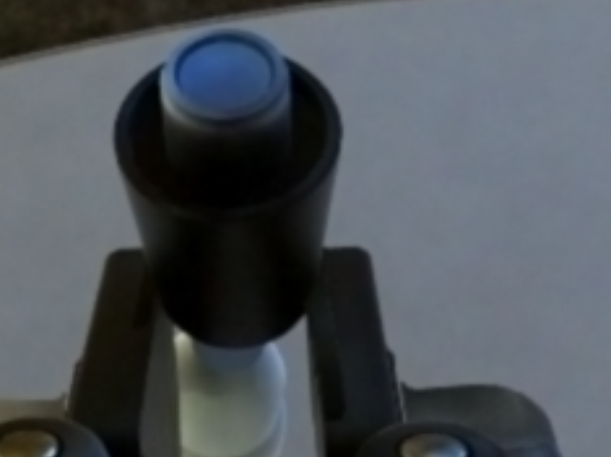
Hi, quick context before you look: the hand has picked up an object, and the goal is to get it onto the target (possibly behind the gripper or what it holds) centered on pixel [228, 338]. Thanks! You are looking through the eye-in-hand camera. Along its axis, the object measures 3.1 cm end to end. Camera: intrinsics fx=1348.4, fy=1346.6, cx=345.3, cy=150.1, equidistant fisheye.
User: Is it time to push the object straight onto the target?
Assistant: Not yet. Tilt the object's rear end 6 degrees right and 5 degrees toward the camera, pivoting on its bottom. Then push it straight on.
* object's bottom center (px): (236, 283)
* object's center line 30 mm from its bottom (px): (224, 75)
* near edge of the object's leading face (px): (225, 352)
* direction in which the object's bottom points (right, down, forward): [-0.03, 0.63, 0.78]
